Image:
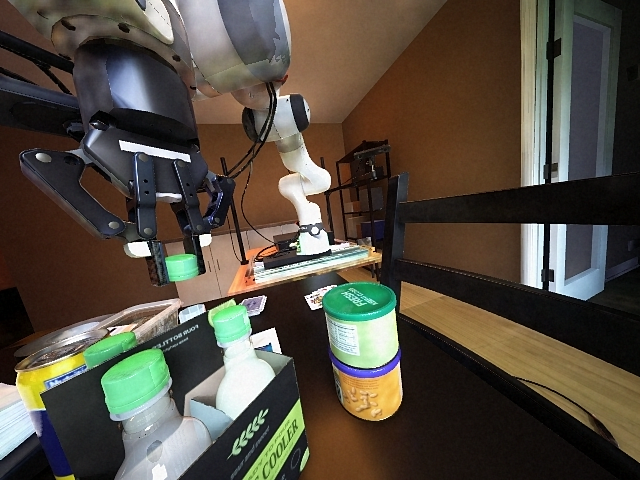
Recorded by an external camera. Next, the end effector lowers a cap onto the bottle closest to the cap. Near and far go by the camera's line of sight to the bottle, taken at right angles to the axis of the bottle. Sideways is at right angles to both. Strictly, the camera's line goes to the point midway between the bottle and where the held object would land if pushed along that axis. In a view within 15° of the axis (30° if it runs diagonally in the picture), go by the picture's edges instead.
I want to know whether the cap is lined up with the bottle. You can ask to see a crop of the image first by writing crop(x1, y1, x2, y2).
crop(130, 220, 240, 330)
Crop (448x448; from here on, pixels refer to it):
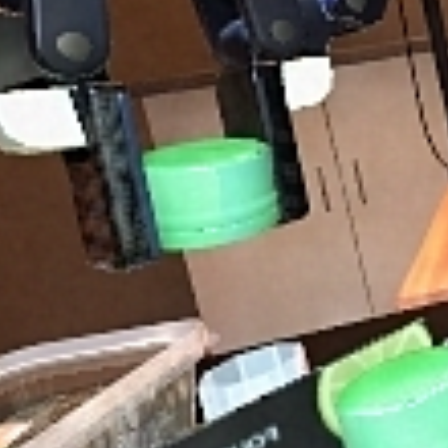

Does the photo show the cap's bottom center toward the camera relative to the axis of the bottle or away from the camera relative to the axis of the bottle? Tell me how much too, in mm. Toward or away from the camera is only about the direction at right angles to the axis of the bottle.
Can't tell exactly from this view: probably between 8 mm toward and 4 mm away. I'd look again from closer, or from another side.

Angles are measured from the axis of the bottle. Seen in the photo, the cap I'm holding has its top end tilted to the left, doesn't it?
No

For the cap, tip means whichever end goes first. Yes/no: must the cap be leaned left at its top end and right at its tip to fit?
yes

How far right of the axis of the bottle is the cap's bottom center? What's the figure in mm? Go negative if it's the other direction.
-1

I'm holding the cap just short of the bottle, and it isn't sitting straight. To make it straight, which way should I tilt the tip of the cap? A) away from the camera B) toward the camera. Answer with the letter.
B

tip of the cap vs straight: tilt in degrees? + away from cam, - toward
+8°

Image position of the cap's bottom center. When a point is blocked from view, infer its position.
(211, 227)

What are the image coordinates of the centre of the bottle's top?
(251, 364)

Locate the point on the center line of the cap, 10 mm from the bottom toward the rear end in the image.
(206, 184)

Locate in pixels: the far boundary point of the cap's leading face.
(208, 211)

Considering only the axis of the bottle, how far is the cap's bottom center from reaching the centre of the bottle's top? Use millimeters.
33 mm

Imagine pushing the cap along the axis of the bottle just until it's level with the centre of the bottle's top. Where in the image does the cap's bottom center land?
(246, 363)

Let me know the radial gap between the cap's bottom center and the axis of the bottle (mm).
2 mm
